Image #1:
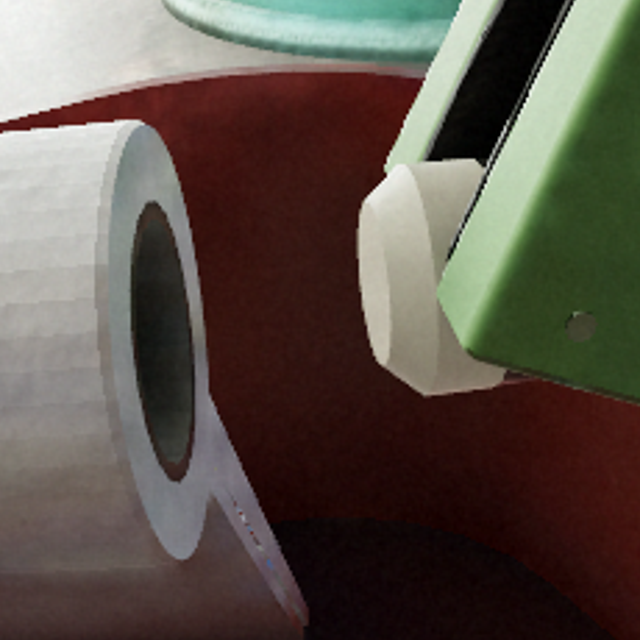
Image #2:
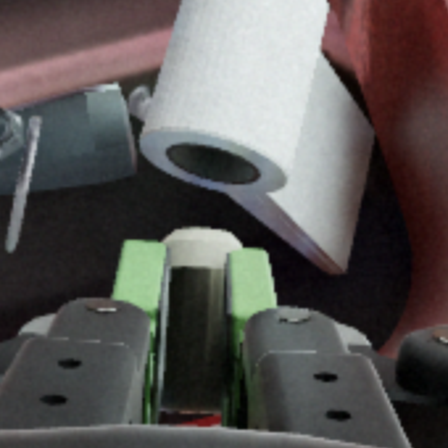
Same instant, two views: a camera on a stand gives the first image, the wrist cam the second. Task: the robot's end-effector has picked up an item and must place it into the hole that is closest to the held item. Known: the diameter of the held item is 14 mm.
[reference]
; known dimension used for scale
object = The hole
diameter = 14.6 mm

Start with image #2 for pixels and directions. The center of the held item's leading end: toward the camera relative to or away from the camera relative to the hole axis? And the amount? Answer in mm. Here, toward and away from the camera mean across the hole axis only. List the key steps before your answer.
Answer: Image #2: leading end at (202, 234), hole at (212, 164)
Image #1: leading end at (373, 283), hole at (165, 341)
Let g be the gap along the axis, d the offset away from image #2's camera, and s the offset to the right in image #2
s ≈ 1.5 mm
In image #2 it looks 11.6 mm out along the axis: 0.94 g + 0.34 d = 11.6
In image #1 it looks -2.4 mm across the axis (down is positive): 0.89 d - 0.45 s = -2.4
Solving: g = 13.0 mm, d = -1.9 mm
Final answer: toward, 1.9 mm

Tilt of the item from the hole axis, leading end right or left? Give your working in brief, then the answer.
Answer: Leading end at (202, 234)
20 mm back along its center line: (195, 353)
If it were straight, that would be at (170, 348)
The difference has a component of 25.9 px right
At about 6.17 px/mm, that's 25.9 / 6.17 = 4.2 mm
Its rear end leans asin(4.2 / 20) = 12° that way, so its leading end points left
Final answer: left

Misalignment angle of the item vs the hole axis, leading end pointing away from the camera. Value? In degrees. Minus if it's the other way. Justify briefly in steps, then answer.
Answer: If it were straight, the item would be seen about 74° from end-on
It's seen about 79° from end-on
Its rear end leans 79 - 74 = 5° away from the camera, so its leading end points toward the camera
Final answer: -5

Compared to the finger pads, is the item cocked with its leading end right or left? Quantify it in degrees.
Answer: 0 deg

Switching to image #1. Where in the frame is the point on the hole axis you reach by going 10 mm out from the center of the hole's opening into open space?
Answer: (326, 328)

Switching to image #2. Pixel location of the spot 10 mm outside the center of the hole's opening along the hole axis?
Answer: (198, 218)

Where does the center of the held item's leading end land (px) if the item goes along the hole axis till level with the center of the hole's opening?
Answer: (222, 163)

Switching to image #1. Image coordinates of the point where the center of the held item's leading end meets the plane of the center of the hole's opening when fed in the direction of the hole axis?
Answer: (163, 301)
